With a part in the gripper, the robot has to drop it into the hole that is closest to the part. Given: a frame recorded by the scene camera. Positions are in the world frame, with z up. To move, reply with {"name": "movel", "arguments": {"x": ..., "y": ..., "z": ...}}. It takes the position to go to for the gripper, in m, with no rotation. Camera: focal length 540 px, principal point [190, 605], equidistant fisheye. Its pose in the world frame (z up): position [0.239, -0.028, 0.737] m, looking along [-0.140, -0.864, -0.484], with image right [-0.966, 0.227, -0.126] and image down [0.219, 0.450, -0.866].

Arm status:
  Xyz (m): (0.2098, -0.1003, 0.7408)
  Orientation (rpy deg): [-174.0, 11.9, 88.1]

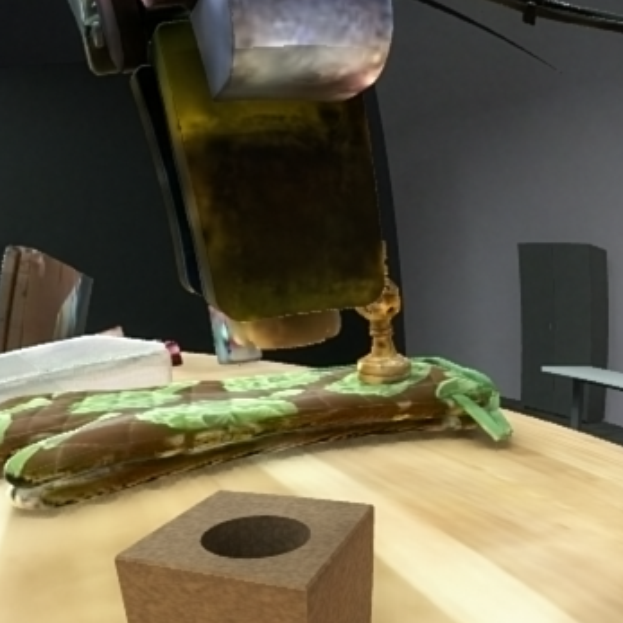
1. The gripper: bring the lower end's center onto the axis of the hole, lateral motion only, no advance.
{"name": "movel", "arguments": {"x": 0.2180, "y": -0.0986, "z": 0.7408}}
